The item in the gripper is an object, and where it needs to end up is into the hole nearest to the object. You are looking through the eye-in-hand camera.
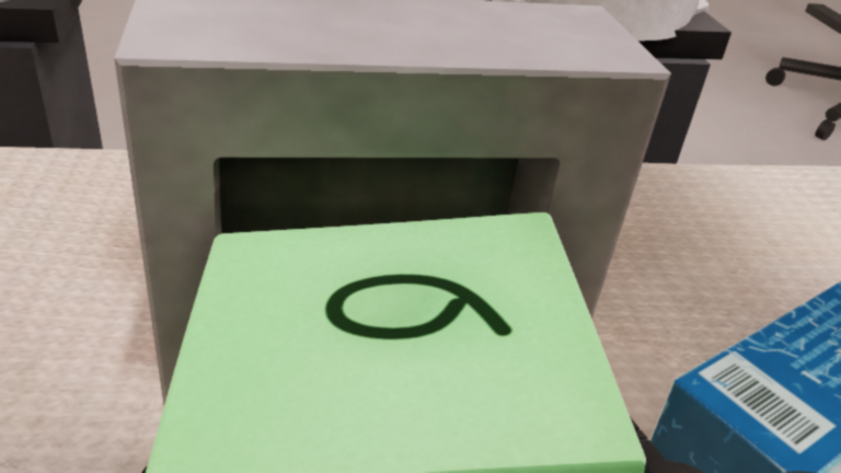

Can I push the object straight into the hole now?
No. Tilt the object's rear end 6 deg right and 6 deg to the far side, pivoting on its leading end. Twist it 7 deg clockwise, as seen from its rear end. Move the object 7.5 mm to the near side. Then guide it straight in.

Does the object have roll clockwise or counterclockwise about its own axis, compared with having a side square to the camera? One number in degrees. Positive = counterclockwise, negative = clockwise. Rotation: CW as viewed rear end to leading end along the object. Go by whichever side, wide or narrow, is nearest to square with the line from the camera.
1

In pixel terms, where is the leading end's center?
(391, 345)

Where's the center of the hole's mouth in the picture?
(380, 290)

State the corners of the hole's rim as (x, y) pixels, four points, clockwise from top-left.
(208, 157), (562, 158), (505, 386), (225, 404)

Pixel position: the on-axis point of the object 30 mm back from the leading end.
(395, 442)

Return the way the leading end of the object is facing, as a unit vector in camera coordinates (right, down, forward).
[-0.06, -0.53, 0.85]

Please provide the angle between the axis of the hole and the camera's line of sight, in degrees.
42 deg

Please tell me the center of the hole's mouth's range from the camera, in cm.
18.2 cm

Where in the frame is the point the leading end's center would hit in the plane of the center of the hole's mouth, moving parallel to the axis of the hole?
(384, 313)

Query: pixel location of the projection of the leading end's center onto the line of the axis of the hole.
(387, 322)
